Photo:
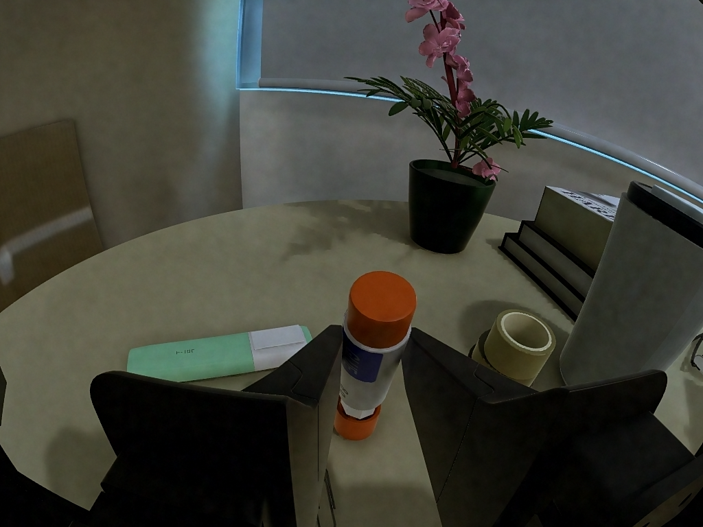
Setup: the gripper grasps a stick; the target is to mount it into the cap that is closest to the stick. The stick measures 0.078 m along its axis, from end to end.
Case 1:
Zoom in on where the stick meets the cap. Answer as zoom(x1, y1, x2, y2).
zoom(300, 260, 460, 420)
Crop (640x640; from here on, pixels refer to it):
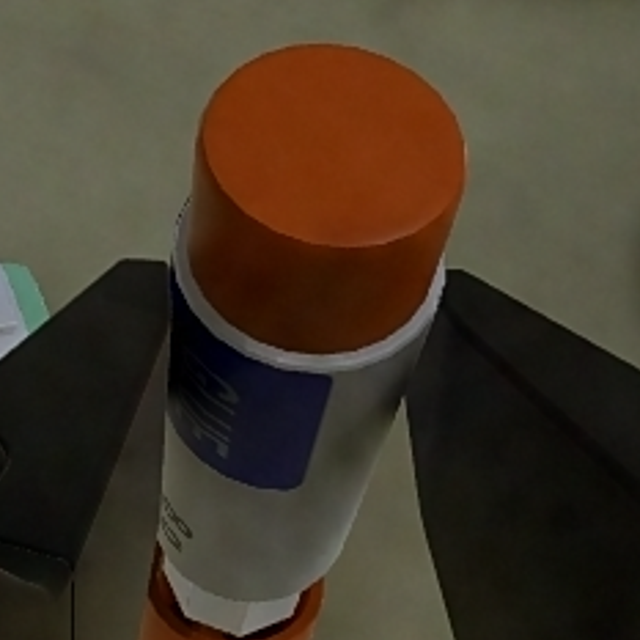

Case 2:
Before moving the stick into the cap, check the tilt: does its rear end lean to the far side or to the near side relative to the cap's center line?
Near side

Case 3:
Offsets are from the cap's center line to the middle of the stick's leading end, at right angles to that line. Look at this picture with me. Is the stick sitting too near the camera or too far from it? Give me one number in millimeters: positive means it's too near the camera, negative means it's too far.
+2.0 mm

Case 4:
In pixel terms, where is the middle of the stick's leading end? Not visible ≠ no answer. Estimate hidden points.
(237, 568)

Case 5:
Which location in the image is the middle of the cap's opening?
(234, 578)

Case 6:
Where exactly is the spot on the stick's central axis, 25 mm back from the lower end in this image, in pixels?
(258, 478)

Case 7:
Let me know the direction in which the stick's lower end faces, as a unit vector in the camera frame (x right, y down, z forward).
[-0.06, 0.71, 0.70]

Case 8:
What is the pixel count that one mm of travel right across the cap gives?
8.5

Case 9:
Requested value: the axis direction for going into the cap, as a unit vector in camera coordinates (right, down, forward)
[-0.10, 0.85, 0.52]

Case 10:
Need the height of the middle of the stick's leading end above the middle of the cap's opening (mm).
5.0

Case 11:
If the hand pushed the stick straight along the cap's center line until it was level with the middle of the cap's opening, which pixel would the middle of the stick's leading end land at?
(232, 591)

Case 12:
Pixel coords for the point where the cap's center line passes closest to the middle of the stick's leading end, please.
(239, 555)

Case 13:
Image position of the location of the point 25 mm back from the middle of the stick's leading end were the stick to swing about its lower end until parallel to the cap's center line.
(266, 431)
